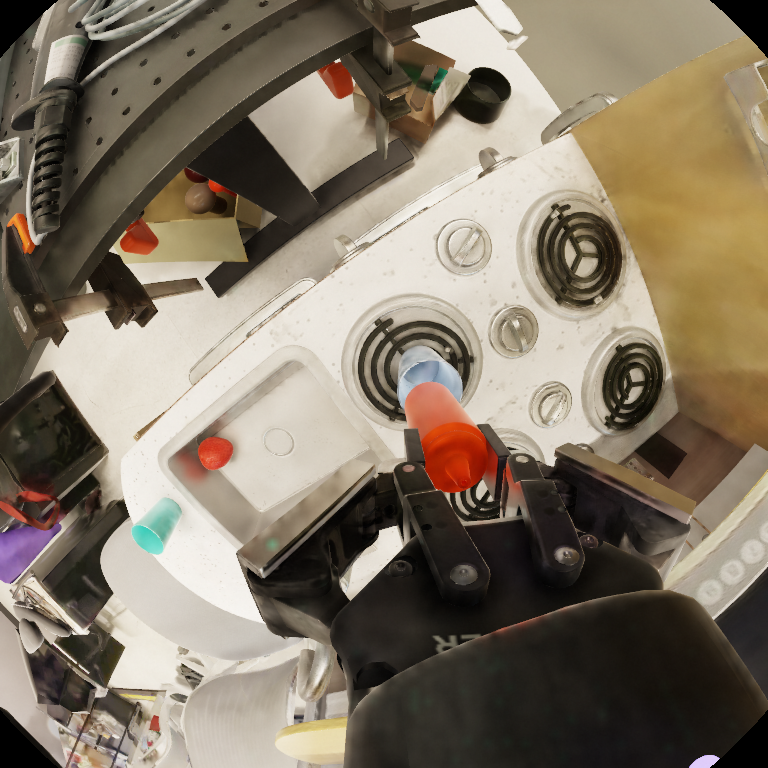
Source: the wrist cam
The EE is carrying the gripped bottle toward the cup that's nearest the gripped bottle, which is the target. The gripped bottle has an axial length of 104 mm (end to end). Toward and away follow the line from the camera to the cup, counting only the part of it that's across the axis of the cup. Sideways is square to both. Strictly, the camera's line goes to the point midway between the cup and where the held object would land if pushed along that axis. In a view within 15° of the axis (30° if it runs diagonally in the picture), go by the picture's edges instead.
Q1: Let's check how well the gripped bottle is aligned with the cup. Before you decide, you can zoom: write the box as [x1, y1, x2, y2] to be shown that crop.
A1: [350, 330, 550, 530]
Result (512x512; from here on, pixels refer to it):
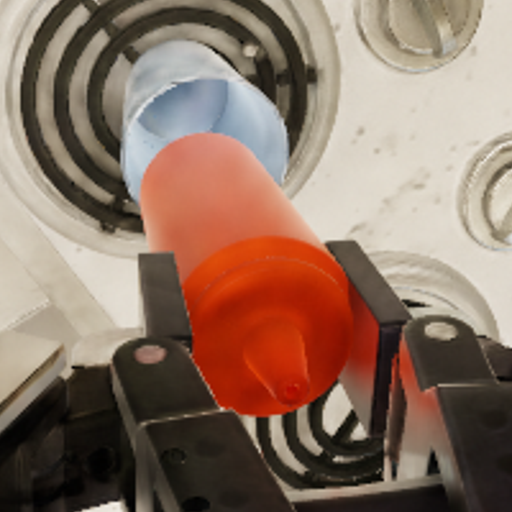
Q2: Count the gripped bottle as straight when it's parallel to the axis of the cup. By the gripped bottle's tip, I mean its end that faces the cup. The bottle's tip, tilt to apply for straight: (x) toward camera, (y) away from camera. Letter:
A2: x
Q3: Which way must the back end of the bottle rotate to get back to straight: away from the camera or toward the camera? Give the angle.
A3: Away from the camera, 5°
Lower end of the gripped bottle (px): (202, 193)
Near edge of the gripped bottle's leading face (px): (176, 137)
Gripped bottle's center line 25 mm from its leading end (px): (217, 224)
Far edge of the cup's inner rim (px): (236, 224)
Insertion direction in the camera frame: [-0.04, -0.31, 0.95]
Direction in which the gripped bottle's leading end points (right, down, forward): [-0.01, -0.23, 0.97]
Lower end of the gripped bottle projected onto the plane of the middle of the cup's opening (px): (190, 165)
